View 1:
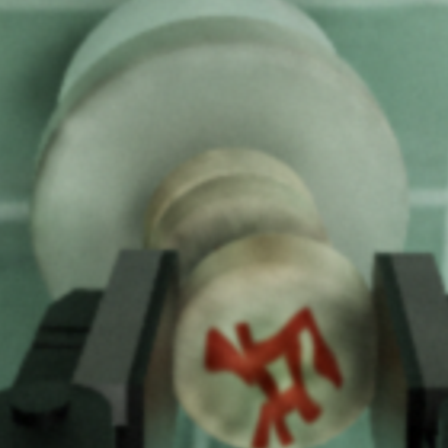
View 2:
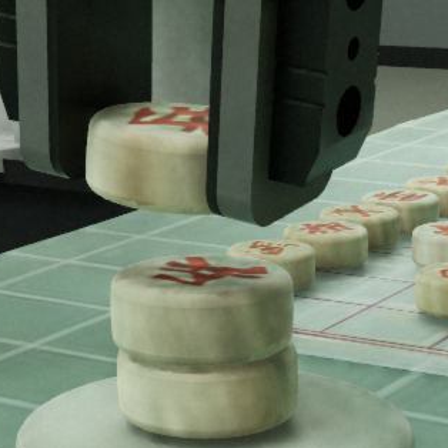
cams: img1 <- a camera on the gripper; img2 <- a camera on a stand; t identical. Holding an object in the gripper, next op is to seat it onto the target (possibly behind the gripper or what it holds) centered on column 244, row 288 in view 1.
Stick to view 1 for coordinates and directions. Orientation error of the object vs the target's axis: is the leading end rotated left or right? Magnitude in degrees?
7° right

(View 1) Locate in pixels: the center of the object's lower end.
(275, 321)

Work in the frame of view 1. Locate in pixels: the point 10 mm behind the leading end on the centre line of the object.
(275, 366)

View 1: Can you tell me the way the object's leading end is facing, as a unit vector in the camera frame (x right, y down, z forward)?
[-0.03, -0.30, 0.95]

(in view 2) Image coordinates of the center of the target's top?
(201, 272)

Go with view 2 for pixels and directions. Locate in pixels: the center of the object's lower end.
(176, 192)

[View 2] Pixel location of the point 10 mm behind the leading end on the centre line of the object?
(182, 120)

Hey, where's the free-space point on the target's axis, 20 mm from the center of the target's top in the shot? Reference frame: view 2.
(198, 128)

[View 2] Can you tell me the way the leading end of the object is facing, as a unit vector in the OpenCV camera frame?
[-0.07, 0.94, 0.32]

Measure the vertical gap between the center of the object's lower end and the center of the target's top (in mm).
11.3

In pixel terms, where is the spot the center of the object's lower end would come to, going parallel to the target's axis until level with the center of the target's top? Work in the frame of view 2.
(178, 273)

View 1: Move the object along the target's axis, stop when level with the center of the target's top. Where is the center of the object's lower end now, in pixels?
(265, 277)

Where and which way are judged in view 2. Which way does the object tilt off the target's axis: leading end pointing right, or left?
Left

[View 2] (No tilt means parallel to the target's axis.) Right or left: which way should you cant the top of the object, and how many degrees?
Left, 6 degrees

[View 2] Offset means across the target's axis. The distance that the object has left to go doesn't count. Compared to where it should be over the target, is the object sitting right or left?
left
